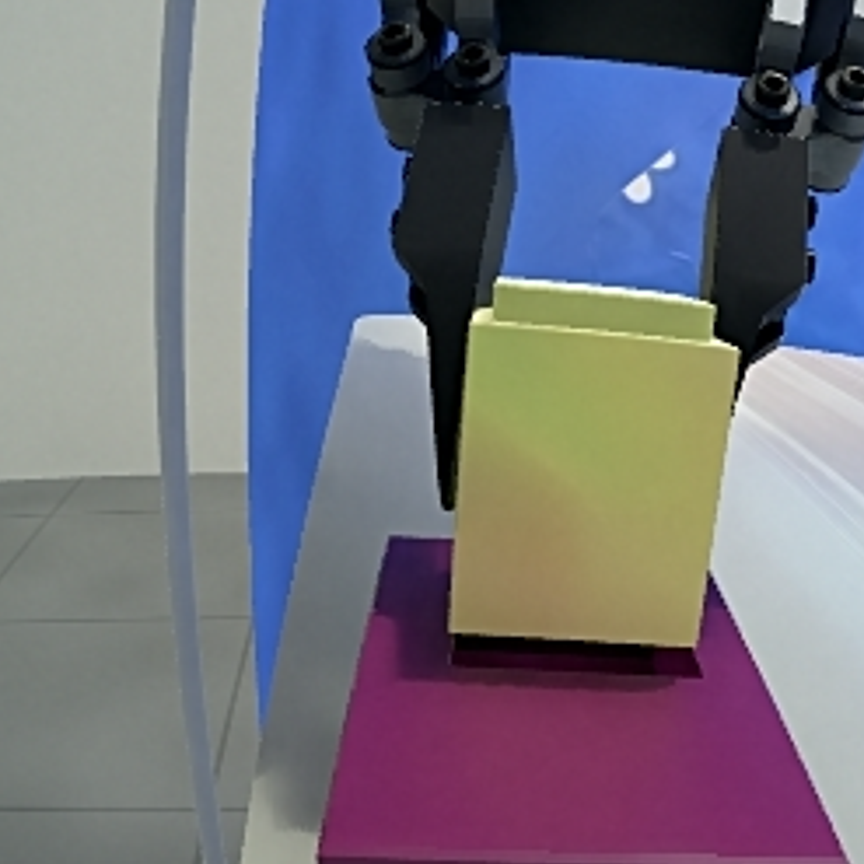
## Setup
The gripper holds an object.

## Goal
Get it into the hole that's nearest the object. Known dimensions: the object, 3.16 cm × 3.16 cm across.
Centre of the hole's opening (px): [569, 616]
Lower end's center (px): [566, 598]
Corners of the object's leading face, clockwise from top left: [457, 557], [659, 570], [697, 648], [448, 633]
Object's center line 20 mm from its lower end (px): [580, 458]
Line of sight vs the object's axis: 70.5°
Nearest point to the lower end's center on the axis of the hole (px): [571, 598]
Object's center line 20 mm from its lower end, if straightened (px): [580, 461]

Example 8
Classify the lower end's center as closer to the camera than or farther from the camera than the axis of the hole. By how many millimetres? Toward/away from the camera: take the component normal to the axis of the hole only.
0 mm

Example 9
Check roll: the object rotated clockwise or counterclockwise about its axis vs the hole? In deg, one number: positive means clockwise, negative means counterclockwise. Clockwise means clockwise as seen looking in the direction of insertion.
0.7

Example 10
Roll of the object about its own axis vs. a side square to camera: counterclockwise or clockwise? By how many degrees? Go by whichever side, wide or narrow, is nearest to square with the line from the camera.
5.7° counterclockwise

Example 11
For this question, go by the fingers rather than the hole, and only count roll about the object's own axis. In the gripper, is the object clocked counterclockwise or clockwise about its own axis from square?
Counterclockwise

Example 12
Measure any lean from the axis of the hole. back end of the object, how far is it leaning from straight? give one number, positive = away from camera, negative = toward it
+4.8°

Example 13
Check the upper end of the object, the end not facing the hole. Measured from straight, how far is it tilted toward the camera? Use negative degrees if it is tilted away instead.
-4.8°
